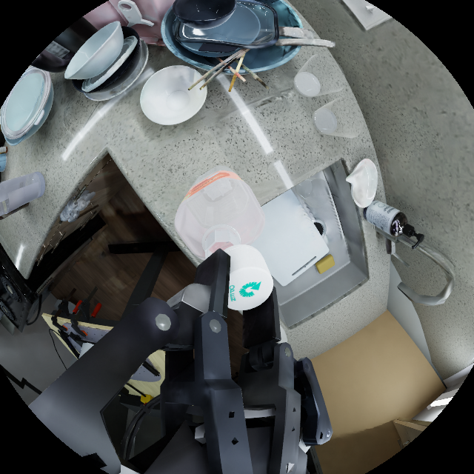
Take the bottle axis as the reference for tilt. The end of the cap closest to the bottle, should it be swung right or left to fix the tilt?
It should be swung right.
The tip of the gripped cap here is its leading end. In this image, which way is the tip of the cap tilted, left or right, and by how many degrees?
Left, 5 degrees
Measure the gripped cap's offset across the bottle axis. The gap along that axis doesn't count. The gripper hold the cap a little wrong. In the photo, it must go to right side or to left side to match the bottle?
Left side
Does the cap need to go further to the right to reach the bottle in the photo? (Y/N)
N
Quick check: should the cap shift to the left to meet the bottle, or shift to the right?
It should shift to the left.
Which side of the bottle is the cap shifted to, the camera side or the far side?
The camera side, 1.9 mm.
